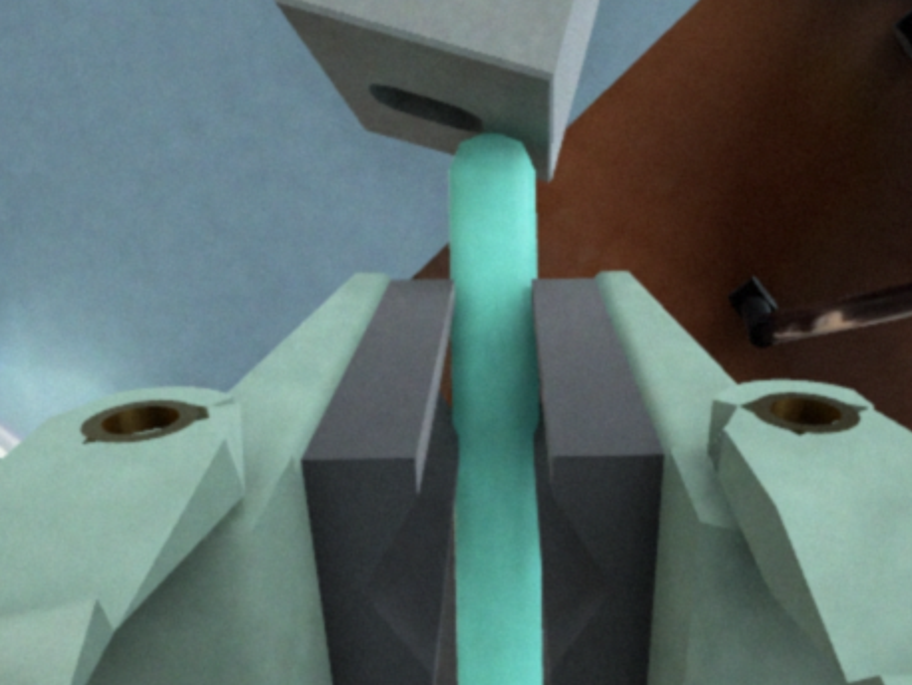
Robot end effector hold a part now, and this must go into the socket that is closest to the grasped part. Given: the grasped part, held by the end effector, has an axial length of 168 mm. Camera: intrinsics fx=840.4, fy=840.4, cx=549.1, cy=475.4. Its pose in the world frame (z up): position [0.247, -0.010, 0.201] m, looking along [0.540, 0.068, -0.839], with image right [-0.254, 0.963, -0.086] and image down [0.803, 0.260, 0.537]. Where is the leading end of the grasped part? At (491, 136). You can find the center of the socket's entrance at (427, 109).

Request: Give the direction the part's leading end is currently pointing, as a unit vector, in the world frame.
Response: [-0.87, -0.27, -0.41]

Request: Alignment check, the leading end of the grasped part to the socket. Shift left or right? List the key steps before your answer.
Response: Leading end at (491, 136), socket at (427, 109)
Gap along the axis ≈ 0.9 mm
Pushed straight in, it lands at (493, 128)
Its miss has a component of 69.2 px right
Scale that way ≈ 8.57 px/mm
Offset = 69.2 / 8.57 = 8.1 mm
So: Left

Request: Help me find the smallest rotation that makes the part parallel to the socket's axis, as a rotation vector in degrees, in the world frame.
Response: [7, -2, -14]

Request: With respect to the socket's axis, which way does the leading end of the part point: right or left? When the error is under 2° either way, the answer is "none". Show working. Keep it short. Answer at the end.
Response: Leading end at (491, 136)
50 mm back along its center line: (497, 544)
If it were straight, that would be at (388, 533)
The difference has a component of 107.2 px right
At about 7.87 px/mm, that's 107.2 / 7.87 = 13.6 mm
Its rear end leans asin(13.6 / 50) = 16° that way, so its leading end points left
So: Left

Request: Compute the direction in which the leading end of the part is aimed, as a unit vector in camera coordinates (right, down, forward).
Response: [0.00, -0.99, -0.14]
